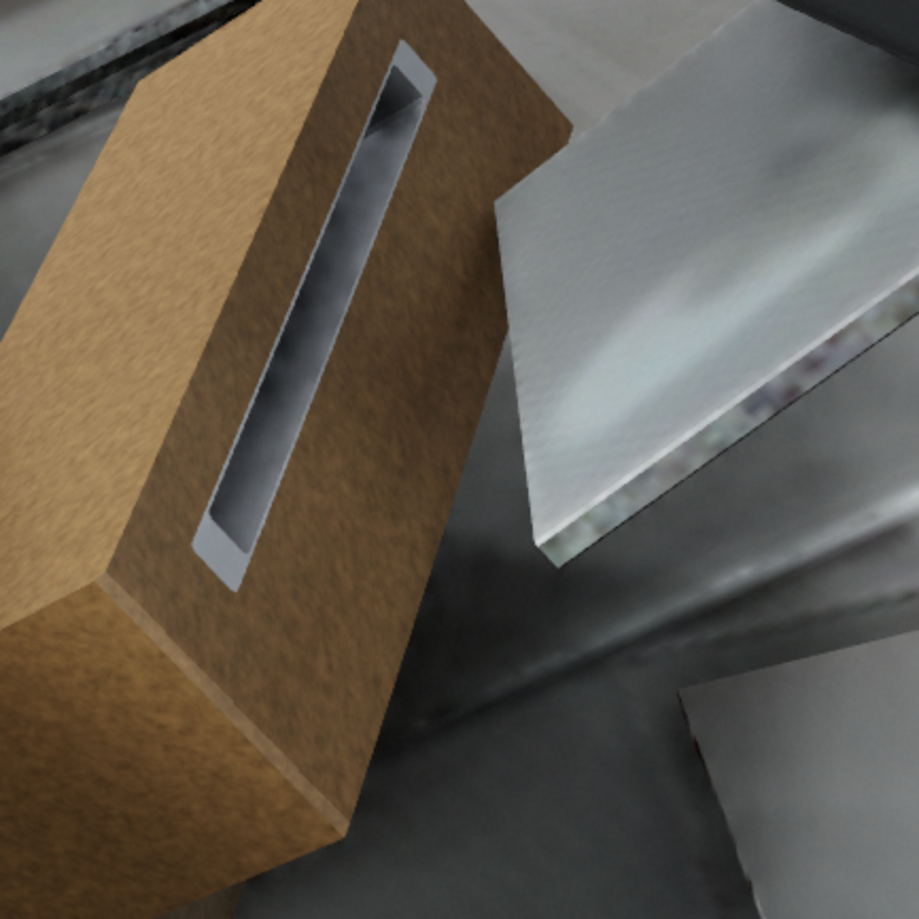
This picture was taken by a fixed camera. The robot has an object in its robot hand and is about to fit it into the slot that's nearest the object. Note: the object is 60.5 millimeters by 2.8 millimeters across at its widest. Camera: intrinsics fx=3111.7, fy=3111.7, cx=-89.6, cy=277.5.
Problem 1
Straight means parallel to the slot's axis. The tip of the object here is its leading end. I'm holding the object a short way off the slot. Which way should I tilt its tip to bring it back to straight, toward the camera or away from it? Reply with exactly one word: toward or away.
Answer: away
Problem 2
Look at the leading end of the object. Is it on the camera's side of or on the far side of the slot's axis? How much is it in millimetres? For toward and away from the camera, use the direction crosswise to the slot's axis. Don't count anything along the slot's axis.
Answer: Far side, 3.7 mm
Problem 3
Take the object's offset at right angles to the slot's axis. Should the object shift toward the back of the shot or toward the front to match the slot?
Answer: Toward the front
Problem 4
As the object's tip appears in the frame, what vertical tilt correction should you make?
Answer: Tip tilted up
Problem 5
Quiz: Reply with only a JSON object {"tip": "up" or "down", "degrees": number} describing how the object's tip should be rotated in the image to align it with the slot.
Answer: {"tip": "up", "degrees": 8}
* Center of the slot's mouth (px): (327, 287)
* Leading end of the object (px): (523, 364)
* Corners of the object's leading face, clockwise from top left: (494, 201), (515, 224), (560, 568), (534, 541)
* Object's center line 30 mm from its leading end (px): (840, 128)
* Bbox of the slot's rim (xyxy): [207, 63, 426, 556]
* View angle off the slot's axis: 58 degrees
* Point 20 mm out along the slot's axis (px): (525, 174)
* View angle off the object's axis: 76 degrees
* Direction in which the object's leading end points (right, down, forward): [-0.71, 0.60, 0.37]
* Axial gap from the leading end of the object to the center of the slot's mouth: 9.8 mm
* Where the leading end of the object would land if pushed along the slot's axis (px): (427, 415)
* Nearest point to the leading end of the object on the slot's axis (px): (421, 233)
